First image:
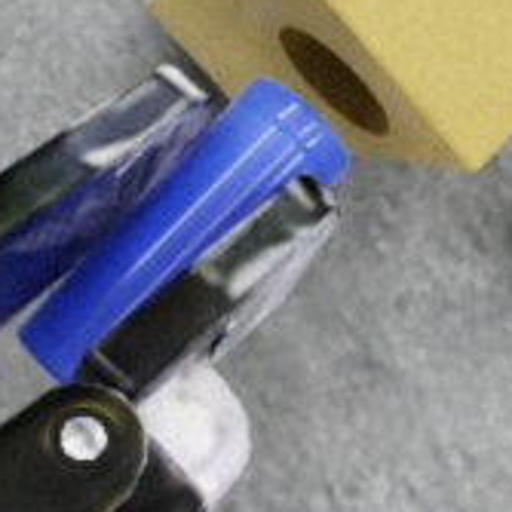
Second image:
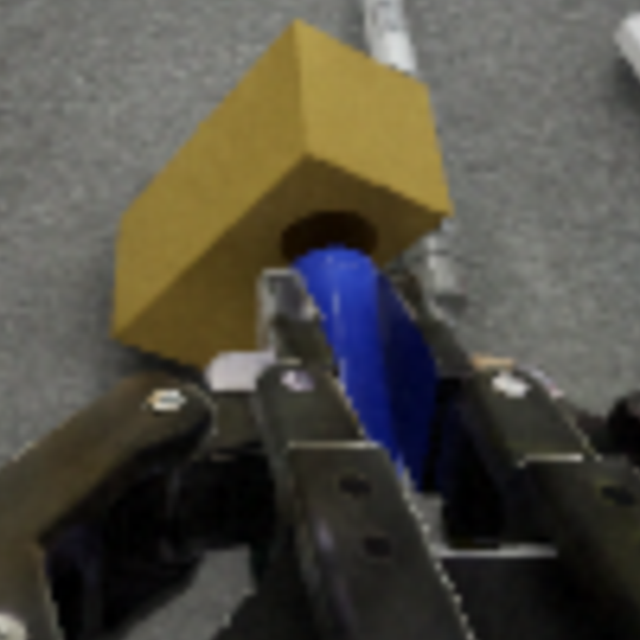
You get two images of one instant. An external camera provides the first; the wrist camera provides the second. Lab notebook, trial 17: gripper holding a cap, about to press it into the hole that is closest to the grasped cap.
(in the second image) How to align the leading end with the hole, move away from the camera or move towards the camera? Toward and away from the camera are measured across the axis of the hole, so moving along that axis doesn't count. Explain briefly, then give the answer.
The second image: leading end at (330, 272), hole at (328, 242)
The first image: leading end at (303, 121), hole at (333, 82)
Let g be the gap along the axis, d the offset away from the second image's camera, and s the offset to the right in the second image
s ≈ -0.1 mm
In the second image it looks 5.9 mm out along the axis: 0.8 g + 0.6 d = 5.9
In the first image it looks 6.3 mm out along the axis: 0.96 g + 0.25 d - 0.12 s = 6.3
Solving: g = 6.1 mm, d = 1.7 mm
Answer: Towards
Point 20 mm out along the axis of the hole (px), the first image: (226, 191)
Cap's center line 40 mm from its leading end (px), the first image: (88, 345)
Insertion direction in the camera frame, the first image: [0.69, -0.71, 0.12]
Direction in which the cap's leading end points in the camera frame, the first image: [0.68, -0.72, 0.13]
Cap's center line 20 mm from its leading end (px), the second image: (341, 362)
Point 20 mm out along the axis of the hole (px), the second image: (336, 328)
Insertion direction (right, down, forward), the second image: [0.03, -0.79, 0.62]
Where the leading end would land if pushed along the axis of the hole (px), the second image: (328, 248)
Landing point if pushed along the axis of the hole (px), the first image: (335, 88)
